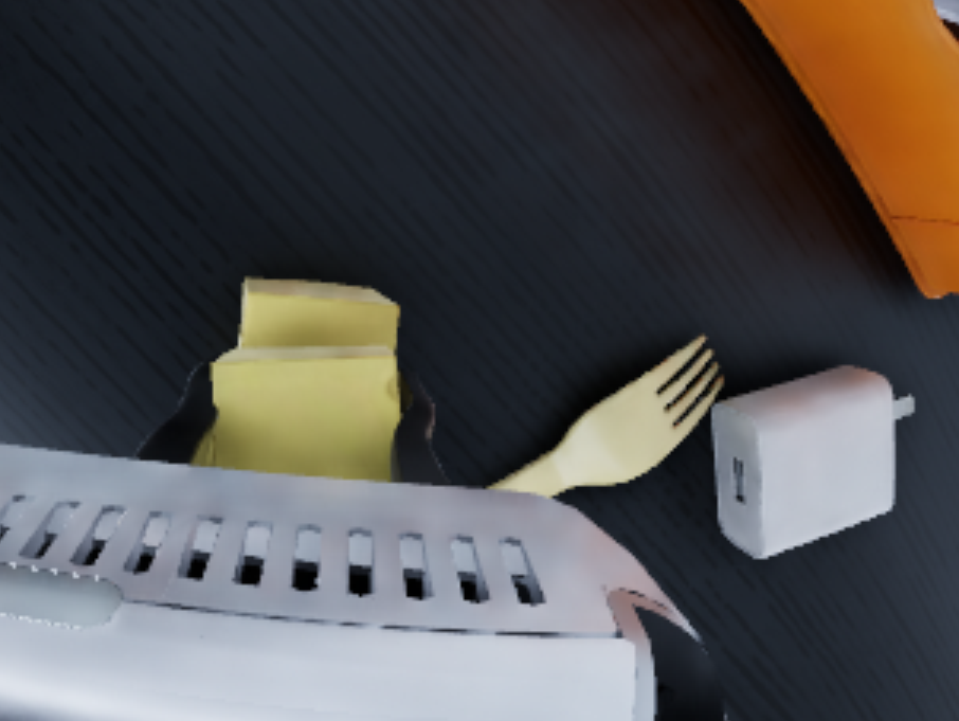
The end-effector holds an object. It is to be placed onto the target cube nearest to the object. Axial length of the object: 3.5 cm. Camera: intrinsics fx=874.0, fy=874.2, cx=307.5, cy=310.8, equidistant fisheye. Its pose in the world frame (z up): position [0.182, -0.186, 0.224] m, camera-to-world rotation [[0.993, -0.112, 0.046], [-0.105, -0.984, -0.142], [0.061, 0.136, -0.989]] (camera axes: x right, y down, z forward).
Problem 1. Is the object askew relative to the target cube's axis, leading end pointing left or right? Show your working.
Leading end at (313, 422)
30 mm back along its center line: (310, 447)
If it were straight, that would be at (324, 464)
The difference has a component of 14.9 px left
At about 5.4 px/mm, that's 14.9 / 5.4 = 2.8 mm
Its tail end leans asin(2.8 / 30) = 5° that way, so its leading end points right
=> right
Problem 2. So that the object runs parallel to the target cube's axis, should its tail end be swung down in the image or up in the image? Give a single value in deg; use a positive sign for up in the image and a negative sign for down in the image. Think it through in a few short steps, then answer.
Leading end at (313, 422)
30 mm back along its center line: (310, 447)
If it were straight, that would be at (324, 464)
The difference has a component of 16.1 px up in the image
At about 5.14 px/mm, that's 16.1 / 5.14 = 3.1 mm
Its tail end leans asin(3.1 / 30) = 6° that way, so its leading end points down in the image
=> -6
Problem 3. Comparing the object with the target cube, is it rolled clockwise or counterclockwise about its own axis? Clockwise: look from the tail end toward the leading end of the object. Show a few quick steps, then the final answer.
Across its leading end, its midline runs from (236, 423) to (392, 420)
Matched to the target cube, that would run from (236, 413) to (391, 430)
So it's rolled about 7° counterclockwise
=> counterclockwise
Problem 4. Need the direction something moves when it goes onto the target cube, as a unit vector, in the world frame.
[0.00, 0.00, -1.00]
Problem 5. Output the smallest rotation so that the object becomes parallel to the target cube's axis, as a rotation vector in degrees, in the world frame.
[7, 5, 0]
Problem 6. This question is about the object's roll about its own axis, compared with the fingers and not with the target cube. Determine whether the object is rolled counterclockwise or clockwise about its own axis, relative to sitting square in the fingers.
counterclockwise
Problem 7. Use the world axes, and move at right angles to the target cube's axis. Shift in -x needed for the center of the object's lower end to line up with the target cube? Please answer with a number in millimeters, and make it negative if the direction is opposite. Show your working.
Move right ≈ 0.8 mm, along [0.99, -0.11, 0.00]
Move down in the image ≈ -9.7 mm, along [-0.11, -0.99, 0.00]
x: 0.8 × 0.99 + -9.7 × -0.11 = 1.9 mm
=> -1.9
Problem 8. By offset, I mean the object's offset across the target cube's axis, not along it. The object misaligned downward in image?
Yes
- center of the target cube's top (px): (316, 374)
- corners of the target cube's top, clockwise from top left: (246, 290), (401, 305), (382, 453), (232, 441)
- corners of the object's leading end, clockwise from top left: (233, 347), (390, 344), (392, 493), (238, 496)
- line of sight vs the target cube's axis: 13°
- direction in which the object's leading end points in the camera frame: [0.03, -0.03, 1.00]
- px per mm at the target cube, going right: 4.5
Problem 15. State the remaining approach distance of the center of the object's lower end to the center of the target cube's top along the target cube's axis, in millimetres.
Can't tell exactly when looking along the axis: probably 0 to 7 mm. A look from the side would settle it.
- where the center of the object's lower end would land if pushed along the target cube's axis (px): (312, 416)
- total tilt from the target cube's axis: 8°
